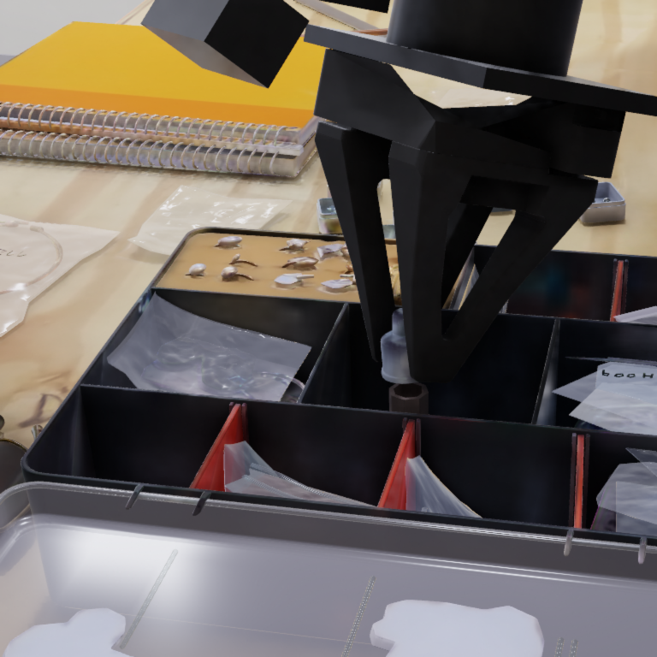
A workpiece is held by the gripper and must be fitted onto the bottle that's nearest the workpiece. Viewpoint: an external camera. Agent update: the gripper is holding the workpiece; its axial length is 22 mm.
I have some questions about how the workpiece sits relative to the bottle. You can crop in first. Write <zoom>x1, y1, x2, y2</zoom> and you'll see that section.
<zoom>360, 310, 480, 430</zoom>
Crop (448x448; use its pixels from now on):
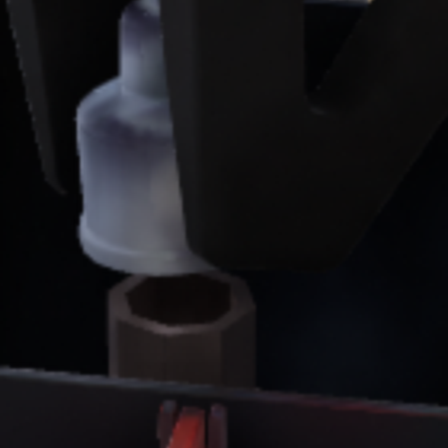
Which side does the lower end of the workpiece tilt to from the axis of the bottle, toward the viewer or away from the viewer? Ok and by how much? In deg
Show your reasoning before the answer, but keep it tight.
If it were straight, the workpiece would be seen about 61° from end-on
It's seen about 65° from end-on
Its tail end leans 65 - 61 = 4° away from the viewer, so its lower end points toward the viewer
Answer: toward, 4 degrees
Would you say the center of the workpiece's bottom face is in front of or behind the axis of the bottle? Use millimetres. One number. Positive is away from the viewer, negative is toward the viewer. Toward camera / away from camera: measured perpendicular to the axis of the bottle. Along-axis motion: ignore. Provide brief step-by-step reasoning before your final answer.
Lower end at (176, 235), bottle at (181, 299)
Gap along the axis ≈ 4.2 mm
Pushed straight on, it lands at (177, 277)
Its miss has a component of 21.9 px away from the viewer
Scale that way ≈ 5.62 px/mm
Offset = 21.9 / 5.62 = 3.9 mm
Answer: 3.9
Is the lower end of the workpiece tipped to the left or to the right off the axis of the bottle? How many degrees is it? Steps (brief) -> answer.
Lower end at (176, 235)
10 mm back along its center line: (168, 130)
If it were straight, that would be at (176, 133)
The difference has a component of 7.3 px to the left
At about 11.72 px/mm, that's 7.3 / 11.72 = 0.6 mm
Its tail end leans asin(0.6 / 10) = 3° that way, so its lower end points to the right
Answer: right, 3 degrees
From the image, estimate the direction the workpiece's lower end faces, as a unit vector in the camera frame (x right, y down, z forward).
[0.09, 0.92, 0.39]
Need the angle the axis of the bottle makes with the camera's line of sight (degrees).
61 degrees
